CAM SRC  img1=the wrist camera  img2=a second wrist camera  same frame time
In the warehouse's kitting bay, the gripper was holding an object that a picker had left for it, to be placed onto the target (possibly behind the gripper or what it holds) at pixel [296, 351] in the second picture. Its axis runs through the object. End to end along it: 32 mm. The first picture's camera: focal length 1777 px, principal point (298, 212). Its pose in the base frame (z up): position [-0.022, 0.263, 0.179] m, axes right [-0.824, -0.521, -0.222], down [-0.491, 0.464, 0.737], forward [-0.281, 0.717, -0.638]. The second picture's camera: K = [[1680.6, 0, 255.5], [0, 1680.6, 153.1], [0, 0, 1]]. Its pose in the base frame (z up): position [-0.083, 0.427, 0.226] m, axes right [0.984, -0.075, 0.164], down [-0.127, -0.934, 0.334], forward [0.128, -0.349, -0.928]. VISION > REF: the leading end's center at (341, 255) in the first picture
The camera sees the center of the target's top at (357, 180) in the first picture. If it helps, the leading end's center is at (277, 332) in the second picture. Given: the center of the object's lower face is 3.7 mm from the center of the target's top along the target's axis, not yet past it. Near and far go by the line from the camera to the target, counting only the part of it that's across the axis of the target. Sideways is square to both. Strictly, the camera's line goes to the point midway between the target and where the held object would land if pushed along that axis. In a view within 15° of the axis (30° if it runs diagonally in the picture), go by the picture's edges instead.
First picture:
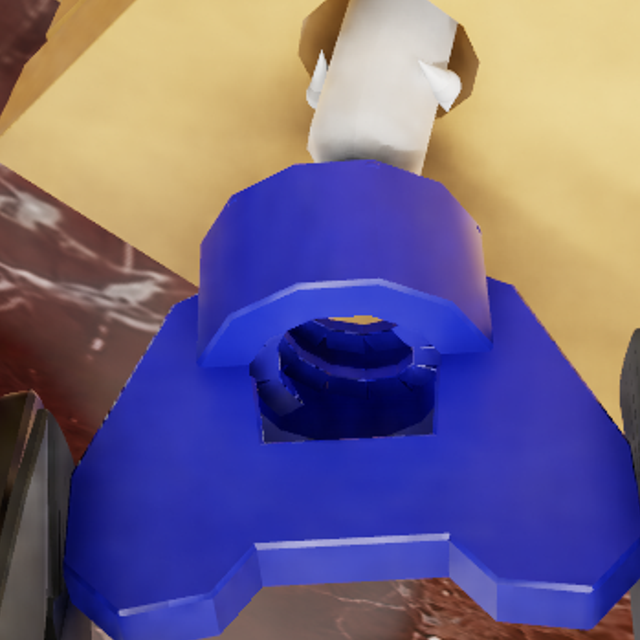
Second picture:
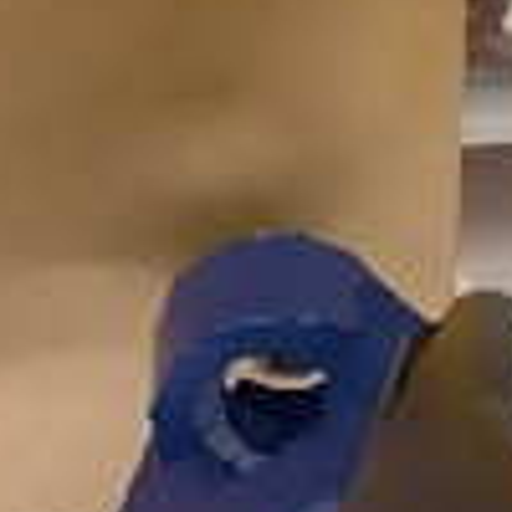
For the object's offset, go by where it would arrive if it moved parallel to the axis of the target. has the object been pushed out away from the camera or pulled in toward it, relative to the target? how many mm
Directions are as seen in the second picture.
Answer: pulled in toward the camera, 4.5 mm
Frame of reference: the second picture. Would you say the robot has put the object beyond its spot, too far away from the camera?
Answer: No
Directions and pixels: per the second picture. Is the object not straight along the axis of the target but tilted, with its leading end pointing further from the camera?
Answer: No
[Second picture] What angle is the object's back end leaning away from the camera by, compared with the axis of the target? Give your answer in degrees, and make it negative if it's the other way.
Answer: 7
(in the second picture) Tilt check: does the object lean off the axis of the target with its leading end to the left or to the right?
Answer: Right
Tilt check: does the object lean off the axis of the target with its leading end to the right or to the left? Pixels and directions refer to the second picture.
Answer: Right
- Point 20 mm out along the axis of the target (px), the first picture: (299, 392)
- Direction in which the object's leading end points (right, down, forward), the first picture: [-0.01, -0.72, 0.70]
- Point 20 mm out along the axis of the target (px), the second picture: (343, 462)
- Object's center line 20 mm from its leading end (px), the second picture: (282, 486)
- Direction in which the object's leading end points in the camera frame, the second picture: [-0.01, -0.51, 0.86]
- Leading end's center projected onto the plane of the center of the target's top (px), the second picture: (270, 314)
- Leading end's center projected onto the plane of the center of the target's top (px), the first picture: (351, 219)
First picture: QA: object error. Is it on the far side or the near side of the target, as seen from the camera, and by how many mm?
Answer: Far side, 4.6 mm
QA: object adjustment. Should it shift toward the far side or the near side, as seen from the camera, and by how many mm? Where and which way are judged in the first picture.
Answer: Near side, 4.6 mm
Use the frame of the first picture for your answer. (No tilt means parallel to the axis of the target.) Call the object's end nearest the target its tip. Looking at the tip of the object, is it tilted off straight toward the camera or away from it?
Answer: Away
